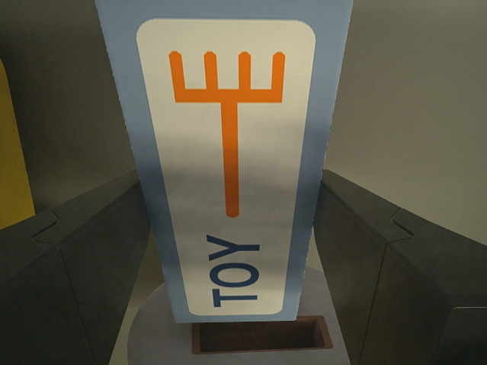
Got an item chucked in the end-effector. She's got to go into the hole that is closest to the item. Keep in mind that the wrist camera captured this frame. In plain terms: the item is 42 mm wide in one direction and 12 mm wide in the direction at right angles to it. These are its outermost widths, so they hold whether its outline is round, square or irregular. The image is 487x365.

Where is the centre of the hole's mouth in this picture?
[261, 333]
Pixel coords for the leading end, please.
[235, 307]
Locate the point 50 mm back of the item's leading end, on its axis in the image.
[233, 222]
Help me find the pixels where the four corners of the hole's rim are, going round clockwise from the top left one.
[199, 321], [317, 317], [325, 347], [200, 352]
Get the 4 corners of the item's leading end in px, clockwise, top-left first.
[177, 293], [293, 291], [296, 321], [174, 323]
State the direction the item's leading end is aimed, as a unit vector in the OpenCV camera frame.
[-0.04, 0.60, 0.80]
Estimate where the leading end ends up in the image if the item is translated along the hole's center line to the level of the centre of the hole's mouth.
[234, 333]
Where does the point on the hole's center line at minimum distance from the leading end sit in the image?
[264, 307]
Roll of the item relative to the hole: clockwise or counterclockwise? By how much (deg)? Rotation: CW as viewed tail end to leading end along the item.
clockwise, 4 degrees
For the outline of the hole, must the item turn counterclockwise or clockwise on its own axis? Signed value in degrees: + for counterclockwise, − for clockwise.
+4
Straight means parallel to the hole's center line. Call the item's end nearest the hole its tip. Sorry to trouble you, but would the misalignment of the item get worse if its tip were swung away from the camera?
Yes
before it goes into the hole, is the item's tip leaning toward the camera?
no
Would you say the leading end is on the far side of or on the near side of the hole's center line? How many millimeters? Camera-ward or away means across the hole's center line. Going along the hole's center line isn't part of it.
near side, 0.9 mm
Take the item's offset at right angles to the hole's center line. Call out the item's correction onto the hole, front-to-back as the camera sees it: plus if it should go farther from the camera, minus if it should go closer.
+0.9 mm
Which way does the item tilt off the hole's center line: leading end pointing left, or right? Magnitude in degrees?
right, 2 degrees
